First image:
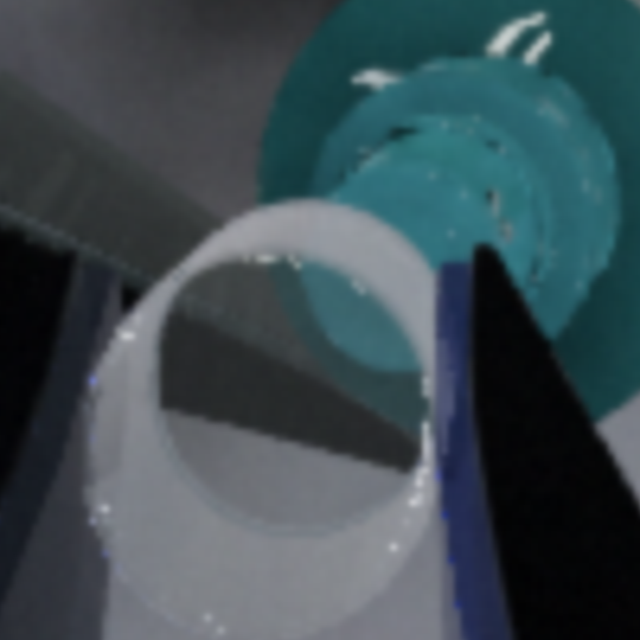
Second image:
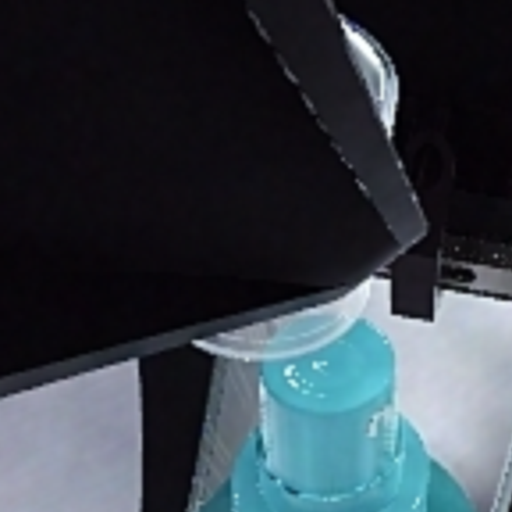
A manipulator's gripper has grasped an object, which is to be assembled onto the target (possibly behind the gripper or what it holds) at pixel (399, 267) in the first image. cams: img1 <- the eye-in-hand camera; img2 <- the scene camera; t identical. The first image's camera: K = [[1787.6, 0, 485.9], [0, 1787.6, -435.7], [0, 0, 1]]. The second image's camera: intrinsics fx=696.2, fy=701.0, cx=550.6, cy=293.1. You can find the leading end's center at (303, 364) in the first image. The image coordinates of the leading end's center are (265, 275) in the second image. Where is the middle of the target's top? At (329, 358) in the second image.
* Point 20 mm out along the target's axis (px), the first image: (337, 322)
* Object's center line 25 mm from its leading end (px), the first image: (260, 441)
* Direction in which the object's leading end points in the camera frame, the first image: [-0.01, 0.27, 0.96]
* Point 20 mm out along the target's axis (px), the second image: (321, 215)
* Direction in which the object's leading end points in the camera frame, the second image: [-0.31, 0.62, 0.72]
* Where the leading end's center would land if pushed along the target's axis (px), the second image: (274, 344)
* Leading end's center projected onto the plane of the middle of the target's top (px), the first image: (338, 332)
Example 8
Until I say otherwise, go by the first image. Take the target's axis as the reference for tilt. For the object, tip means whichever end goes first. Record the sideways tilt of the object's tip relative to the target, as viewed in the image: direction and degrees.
Left, 9°
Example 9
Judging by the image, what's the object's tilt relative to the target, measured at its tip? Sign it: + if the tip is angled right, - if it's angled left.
-9°
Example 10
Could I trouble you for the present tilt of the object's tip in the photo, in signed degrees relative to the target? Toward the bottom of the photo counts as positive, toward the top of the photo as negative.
+3°
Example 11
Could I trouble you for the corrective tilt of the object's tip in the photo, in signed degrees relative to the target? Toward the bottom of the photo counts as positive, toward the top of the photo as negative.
-3°
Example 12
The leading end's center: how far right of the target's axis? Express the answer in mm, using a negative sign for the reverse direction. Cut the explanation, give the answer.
-4.4
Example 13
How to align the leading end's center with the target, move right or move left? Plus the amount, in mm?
Right, 4.4 mm
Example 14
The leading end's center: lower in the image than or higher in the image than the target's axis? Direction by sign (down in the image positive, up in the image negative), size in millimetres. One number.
4.5
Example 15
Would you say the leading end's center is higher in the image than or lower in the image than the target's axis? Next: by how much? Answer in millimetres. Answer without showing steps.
Lower, 4.5 mm
